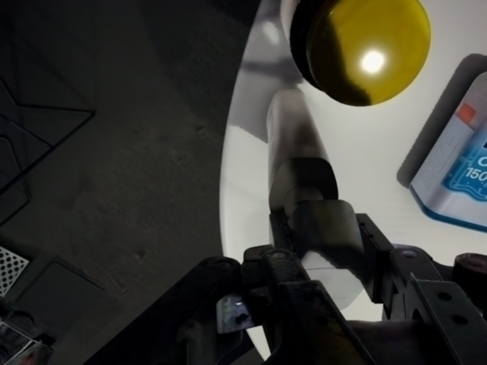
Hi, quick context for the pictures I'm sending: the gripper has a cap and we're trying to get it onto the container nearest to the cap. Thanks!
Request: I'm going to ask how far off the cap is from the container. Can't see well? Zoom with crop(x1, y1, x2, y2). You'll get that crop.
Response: crop(250, 150, 400, 300)
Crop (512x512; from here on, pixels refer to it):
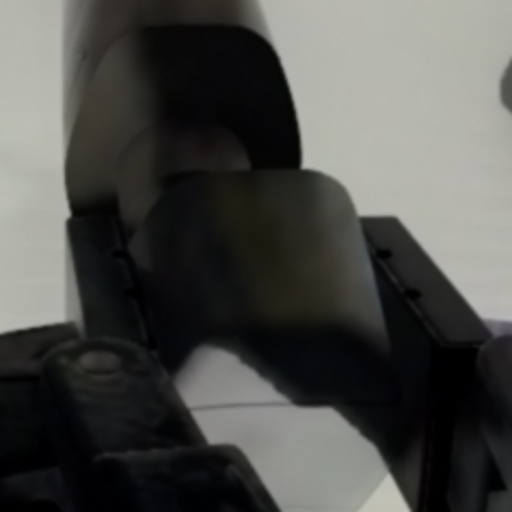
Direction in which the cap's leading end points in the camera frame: [-0.01, -0.68, 0.73]
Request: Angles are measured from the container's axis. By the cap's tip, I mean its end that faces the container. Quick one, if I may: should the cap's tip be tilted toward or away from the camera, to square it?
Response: Away
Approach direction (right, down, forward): [0.03, -0.53, 0.85]
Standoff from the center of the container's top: 6.4 mm
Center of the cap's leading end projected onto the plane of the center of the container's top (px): [230, 264]
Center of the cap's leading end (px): [237, 296]
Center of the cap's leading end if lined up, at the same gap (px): [200, 260]
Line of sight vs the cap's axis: 52°
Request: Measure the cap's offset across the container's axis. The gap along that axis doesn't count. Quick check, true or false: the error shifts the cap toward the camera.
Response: False
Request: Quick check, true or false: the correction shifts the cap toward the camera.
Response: True
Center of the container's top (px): [194, 228]
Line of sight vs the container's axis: 38°
